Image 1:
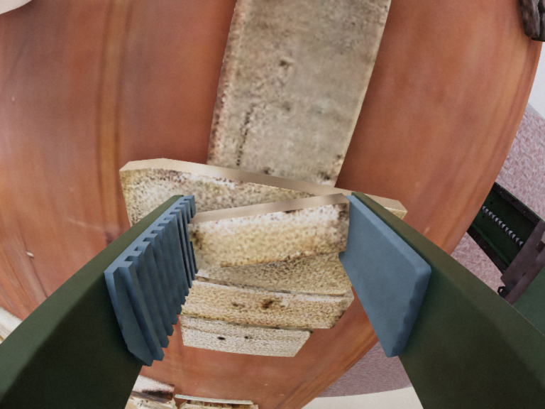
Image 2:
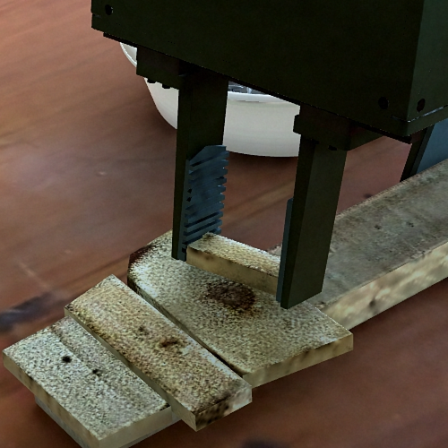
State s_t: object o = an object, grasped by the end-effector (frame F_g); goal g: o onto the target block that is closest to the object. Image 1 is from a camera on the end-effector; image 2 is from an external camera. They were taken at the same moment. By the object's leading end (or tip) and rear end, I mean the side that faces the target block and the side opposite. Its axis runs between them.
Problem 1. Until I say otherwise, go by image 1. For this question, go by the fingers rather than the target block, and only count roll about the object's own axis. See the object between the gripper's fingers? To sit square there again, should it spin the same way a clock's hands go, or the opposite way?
It should spin the same way as a clock's hands, by 7°.
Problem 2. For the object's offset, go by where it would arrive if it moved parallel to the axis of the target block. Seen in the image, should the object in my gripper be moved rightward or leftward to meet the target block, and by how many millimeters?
Leftward, 4 mm
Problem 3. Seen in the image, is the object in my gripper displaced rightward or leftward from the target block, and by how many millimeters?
Rightward, 4 mm
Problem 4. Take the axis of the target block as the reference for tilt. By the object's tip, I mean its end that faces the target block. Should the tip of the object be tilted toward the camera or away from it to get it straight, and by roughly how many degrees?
Toward the camera, 10°
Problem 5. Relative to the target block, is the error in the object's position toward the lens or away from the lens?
Toward the lens
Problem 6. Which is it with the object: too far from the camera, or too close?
Too close to the camera, 11 mm.
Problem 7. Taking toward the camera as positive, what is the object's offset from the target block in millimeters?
11 mm
